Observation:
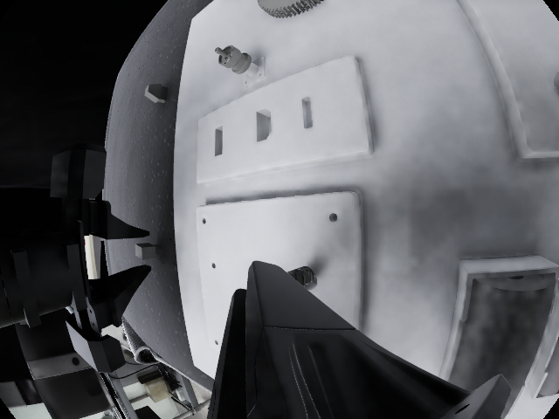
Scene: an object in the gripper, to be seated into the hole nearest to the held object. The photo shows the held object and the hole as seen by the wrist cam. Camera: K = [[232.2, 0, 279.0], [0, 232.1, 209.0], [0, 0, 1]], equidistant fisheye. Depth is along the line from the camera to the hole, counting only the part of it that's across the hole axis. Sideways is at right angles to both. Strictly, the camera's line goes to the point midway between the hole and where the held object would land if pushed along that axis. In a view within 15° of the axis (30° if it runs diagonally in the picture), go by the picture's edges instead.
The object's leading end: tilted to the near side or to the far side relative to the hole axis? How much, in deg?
near side, 3°
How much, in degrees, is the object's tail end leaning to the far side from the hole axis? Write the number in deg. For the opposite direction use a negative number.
3
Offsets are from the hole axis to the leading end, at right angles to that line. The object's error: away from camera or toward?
Toward the camera.
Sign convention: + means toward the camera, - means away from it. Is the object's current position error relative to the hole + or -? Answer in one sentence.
The error is +.
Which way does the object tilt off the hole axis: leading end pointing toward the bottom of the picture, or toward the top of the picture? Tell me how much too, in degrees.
down, 2°
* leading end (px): (306,274)
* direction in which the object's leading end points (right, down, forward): [0.64, 0.00, 0.77]
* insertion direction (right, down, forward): [0.59, -0.01, 0.81]
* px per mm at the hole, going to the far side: 1.8
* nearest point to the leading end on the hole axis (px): (305,282)
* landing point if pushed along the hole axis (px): (309,273)
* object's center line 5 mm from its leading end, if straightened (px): (300,277)
